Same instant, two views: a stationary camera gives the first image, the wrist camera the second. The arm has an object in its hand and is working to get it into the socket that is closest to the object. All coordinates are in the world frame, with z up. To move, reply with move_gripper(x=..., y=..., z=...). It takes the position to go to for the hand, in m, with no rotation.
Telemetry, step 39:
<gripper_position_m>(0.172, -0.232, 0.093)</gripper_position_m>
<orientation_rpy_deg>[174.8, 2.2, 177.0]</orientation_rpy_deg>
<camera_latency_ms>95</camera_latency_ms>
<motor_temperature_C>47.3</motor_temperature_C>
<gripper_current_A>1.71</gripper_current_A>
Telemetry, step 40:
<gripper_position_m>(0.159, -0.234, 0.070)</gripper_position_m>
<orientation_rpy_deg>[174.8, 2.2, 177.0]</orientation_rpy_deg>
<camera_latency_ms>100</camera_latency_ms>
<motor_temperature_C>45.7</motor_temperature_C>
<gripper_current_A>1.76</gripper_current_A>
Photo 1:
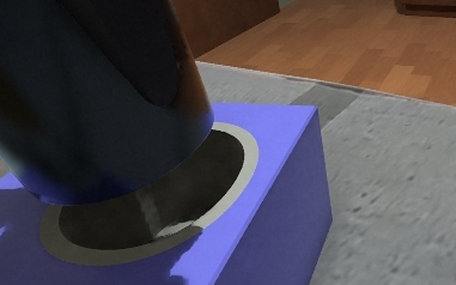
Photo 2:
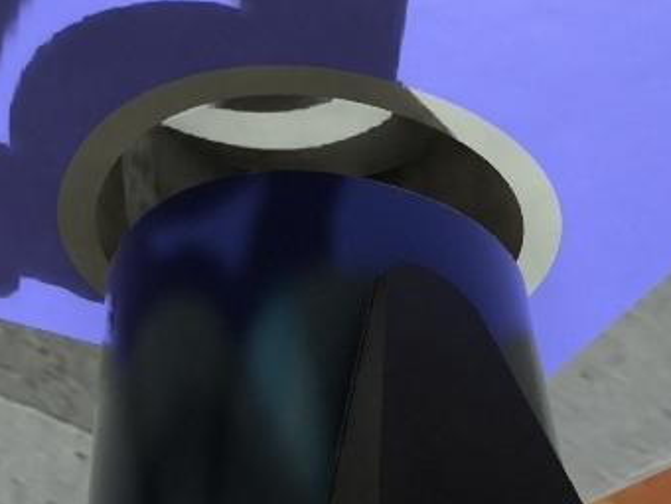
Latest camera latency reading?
100 ms

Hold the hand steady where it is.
move_gripper(x=0.159, y=-0.234, z=0.070)

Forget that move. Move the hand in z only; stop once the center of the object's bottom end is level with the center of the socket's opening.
move_gripper(x=0.159, y=-0.234, z=0.061)
